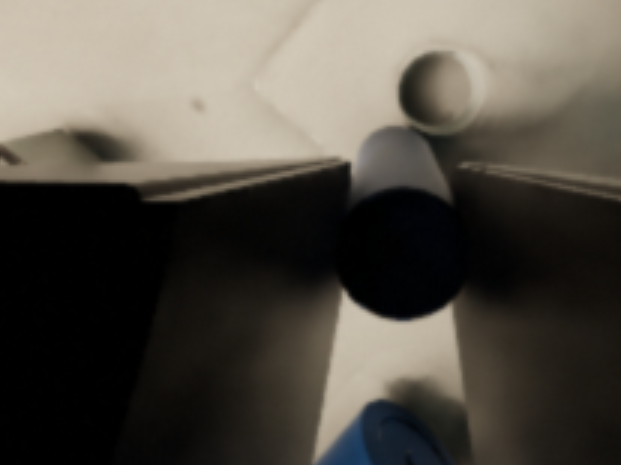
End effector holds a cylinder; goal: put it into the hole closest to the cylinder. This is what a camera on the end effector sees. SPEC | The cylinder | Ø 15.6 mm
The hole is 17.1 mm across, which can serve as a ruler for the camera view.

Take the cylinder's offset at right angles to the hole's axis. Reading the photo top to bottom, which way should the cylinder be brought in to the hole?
Toward the top
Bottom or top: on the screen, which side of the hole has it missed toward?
bottom
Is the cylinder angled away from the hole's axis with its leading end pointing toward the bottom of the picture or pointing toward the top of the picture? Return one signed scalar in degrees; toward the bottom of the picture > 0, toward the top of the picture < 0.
-1
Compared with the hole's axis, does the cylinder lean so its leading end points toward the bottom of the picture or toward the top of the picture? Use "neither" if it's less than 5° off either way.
neither
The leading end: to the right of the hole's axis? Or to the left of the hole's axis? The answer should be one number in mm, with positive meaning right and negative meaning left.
-9.4
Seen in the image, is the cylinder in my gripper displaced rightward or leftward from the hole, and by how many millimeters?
Leftward, 9.4 mm
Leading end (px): [394, 163]
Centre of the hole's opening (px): [440, 92]
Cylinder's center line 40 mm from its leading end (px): [400, 229]
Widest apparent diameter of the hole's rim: 85 px
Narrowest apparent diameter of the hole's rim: 83 px
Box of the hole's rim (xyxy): [398, 50, 482, 134]
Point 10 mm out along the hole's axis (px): [447, 96]
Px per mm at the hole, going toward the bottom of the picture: 4.9
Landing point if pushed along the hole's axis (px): [394, 161]
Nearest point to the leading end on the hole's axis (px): [441, 93]
